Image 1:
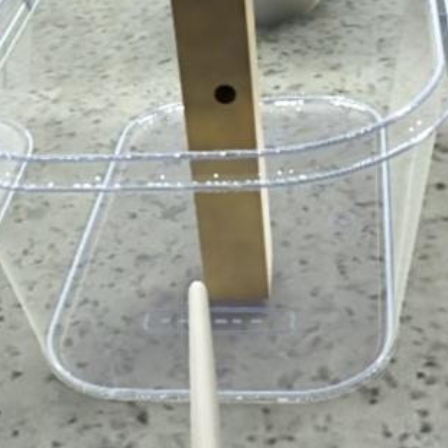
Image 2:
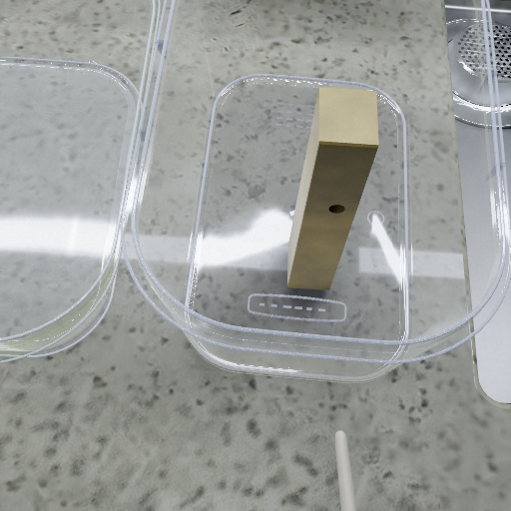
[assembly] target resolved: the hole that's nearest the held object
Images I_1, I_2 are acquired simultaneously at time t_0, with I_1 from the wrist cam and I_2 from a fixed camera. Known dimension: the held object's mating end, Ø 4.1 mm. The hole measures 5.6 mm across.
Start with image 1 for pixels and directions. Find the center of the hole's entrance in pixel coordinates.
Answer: (225,94)
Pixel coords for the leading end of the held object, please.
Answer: (197,284)
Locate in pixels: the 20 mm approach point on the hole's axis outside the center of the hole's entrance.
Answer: (219,134)
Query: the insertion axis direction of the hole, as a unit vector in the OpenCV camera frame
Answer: [0.11, -0.50, 0.86]
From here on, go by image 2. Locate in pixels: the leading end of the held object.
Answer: (339,430)
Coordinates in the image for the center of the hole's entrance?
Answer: (336,209)
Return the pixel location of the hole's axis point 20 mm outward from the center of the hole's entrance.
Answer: (337,259)
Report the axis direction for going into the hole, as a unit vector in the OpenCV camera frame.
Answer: [0.04, -0.88, 0.47]
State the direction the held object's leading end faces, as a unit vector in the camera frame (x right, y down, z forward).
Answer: [-0.07, -0.92, 0.38]
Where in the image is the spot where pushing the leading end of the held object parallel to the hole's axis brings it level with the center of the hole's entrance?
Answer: (337,207)
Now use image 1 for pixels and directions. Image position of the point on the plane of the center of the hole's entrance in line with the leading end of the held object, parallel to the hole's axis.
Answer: (224,91)
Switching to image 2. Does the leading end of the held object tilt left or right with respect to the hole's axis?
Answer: Left
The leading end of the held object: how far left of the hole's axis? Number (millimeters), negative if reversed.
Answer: 0
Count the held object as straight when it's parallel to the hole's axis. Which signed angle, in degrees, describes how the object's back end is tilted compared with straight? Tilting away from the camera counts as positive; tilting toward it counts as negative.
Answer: +6.3°
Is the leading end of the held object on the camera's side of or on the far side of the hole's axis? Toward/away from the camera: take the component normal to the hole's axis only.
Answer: Camera's side
